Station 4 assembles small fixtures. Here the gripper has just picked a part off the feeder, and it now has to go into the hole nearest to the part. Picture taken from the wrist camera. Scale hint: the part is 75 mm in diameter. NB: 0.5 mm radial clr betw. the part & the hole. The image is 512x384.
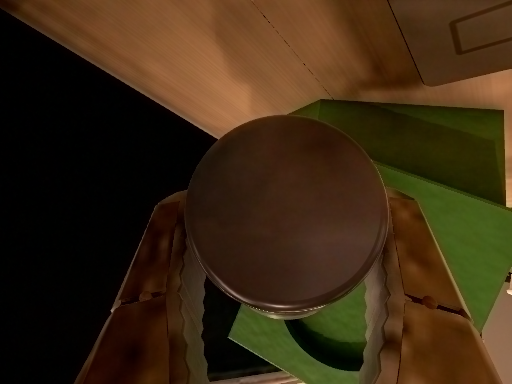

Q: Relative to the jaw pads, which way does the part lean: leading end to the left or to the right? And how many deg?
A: left, 2 degrees
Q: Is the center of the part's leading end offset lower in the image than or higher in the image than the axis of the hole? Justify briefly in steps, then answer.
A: Leading end at [283, 248], hole at [344, 302]
Gap along the axis ≈ 14.7 mm
Pushed straight in, it lands at [288, 245]
Its miss has a component of 54.5 px toward the top of the picture
Scale that way ≈ 1.7 px/mm
Offset = 54.5 / 1.7 = 32.1 mm
Answer: higher
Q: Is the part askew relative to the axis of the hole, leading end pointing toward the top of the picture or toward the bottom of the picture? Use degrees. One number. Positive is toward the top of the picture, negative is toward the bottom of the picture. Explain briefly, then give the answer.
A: Leading end at [283, 248]
50 mm back along its center line: [283, 235]
If it were straight, that would be at [261, 263]
The difference has a component of 27.9 px toward the top of the picture
At about 2.49 px/mm, that's 27.9 / 2.49 = 11.2 mm
Its tail end leans asin(11.2 / 50) = 13° that way, so its leading end points toward the bottom of the picture
Answer: -13
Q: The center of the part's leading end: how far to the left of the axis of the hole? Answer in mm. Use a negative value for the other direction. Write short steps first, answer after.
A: Leading end at [283, 248], hole at [344, 302]
Gap along the axis ≈ 14.7 mm
Pushed straight in, it lands at [288, 245]
Its miss has a component of 55.5 px to the left
Scale that way ≈ 1.71 px/mm
Offset = 55.5 / 1.71 = 32.5 mm
Answer: 32.5
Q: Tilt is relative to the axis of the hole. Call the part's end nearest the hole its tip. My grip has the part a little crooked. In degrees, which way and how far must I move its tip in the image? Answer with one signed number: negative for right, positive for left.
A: -10°
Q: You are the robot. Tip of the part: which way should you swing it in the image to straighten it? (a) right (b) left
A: a
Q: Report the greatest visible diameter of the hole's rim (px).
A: 143 px
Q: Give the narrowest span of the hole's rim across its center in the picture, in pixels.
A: 128 px
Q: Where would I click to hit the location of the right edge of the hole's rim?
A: [417, 308]
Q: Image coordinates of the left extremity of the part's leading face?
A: [219, 244]
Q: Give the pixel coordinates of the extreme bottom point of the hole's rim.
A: [345, 371]
